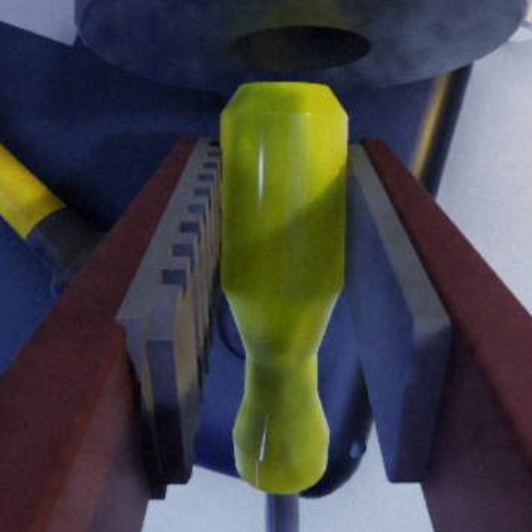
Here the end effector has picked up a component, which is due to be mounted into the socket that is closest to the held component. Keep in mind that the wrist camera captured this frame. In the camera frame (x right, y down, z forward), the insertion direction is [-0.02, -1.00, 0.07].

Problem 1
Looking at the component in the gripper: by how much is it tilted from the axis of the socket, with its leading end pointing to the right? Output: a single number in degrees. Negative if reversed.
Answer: 1.5

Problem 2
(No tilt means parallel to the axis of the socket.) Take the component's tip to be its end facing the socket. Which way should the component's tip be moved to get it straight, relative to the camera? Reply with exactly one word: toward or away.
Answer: away

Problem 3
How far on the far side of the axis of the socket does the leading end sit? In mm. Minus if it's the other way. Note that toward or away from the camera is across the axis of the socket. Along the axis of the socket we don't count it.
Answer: 1.7

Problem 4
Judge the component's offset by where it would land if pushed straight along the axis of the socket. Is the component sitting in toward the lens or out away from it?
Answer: out

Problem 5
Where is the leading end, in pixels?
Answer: (284, 86)

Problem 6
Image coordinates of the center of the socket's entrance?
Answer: (298, 52)

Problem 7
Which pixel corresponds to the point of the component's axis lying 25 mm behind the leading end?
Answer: (283, 252)

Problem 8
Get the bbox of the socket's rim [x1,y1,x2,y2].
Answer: [225, 25, 371, 71]

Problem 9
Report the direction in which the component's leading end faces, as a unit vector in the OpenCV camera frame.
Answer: [0.01, -1.00, -0.05]

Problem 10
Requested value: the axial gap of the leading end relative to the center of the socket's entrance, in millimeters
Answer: 4.6

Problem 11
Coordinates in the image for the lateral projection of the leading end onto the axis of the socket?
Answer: (298, 82)

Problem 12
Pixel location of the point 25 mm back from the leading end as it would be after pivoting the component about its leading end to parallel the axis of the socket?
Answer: (287, 256)
